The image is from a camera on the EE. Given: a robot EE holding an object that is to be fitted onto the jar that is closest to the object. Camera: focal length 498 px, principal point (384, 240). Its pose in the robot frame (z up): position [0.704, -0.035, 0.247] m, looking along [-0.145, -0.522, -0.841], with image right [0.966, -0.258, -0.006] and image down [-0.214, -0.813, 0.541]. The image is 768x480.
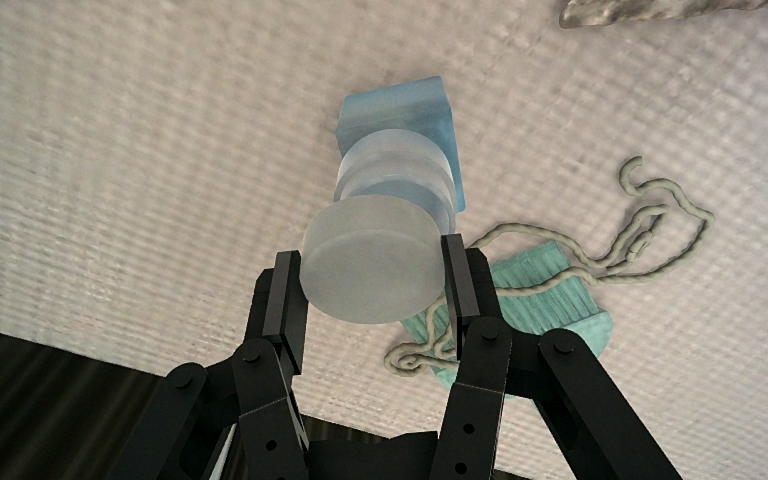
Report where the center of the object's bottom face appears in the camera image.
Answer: (372, 245)
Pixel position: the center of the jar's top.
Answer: (395, 229)
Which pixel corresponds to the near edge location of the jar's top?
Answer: (397, 174)
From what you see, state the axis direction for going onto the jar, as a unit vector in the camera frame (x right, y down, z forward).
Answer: [0.01, -0.54, 0.84]
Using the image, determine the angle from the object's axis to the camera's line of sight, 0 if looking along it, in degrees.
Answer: 46
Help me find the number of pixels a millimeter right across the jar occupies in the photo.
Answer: 2.6
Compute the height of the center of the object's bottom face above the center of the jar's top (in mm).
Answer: 6.9
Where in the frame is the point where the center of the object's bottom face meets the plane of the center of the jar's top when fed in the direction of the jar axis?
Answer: (372, 235)
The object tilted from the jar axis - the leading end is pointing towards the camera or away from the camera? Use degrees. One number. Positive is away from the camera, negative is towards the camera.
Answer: -13
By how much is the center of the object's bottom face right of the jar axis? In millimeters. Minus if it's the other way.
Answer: -8.7
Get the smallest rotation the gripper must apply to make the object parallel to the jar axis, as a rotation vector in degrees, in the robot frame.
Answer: [-13, 1, 0]
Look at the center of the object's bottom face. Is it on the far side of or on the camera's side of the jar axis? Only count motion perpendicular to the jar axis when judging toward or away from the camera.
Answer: far side
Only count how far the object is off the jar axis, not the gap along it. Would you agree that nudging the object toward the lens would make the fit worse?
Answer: No
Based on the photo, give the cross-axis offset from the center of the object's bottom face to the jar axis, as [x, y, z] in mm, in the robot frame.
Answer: [9.1, 0.3, 0.0]
